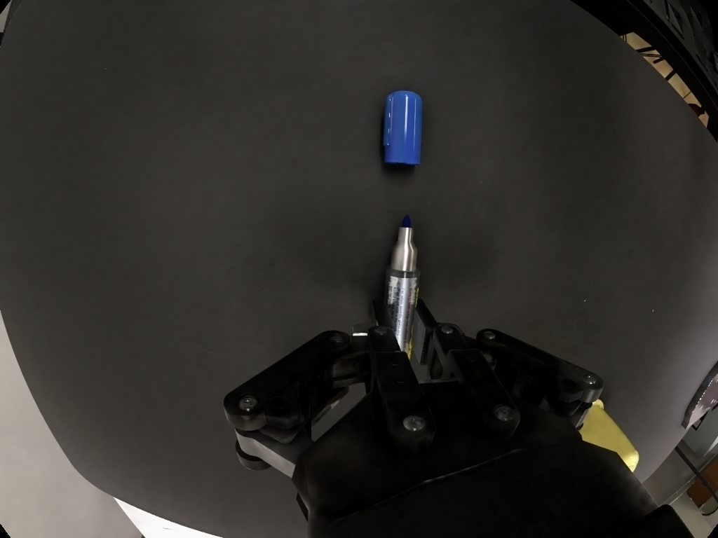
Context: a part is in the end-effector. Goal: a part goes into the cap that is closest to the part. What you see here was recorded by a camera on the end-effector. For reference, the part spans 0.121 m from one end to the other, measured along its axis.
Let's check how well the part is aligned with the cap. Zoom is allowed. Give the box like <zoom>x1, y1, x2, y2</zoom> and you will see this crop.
<zoom>360, 150, 490, 280</zoom>
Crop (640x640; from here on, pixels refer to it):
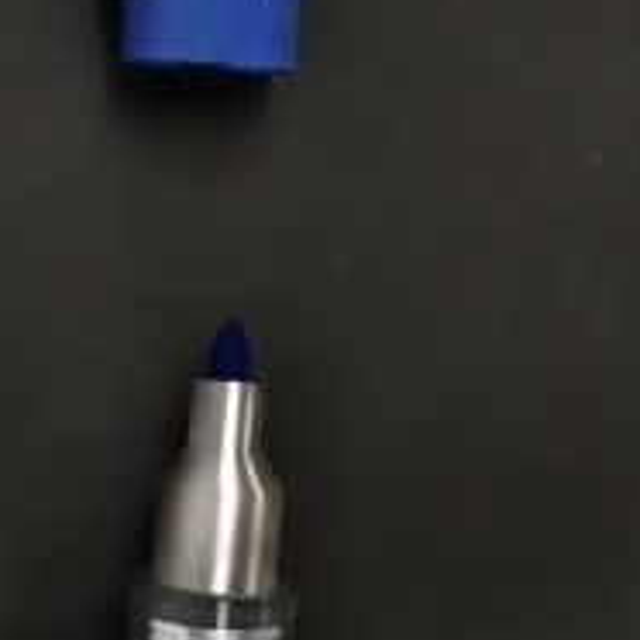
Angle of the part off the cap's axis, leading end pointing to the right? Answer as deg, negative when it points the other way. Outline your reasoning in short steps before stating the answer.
Leading end at [233, 318]
30 mm back along its center line: [211, 603]
If it were straight, that would be at [210, 595]
The difference has a component of 1.3 px to the right
At about 9.35 px/mm, that's 1.3 / 9.35 = 0.1 mm
Its back end leans asin(0.1 / 30) = 0° that way
Answer: 0
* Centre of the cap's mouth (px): [207, 67]
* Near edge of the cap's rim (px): [206, 66]
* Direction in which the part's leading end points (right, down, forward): [0.05, -0.97, -0.23]
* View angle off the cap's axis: 89 degrees
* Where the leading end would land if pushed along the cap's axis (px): [248, 70]
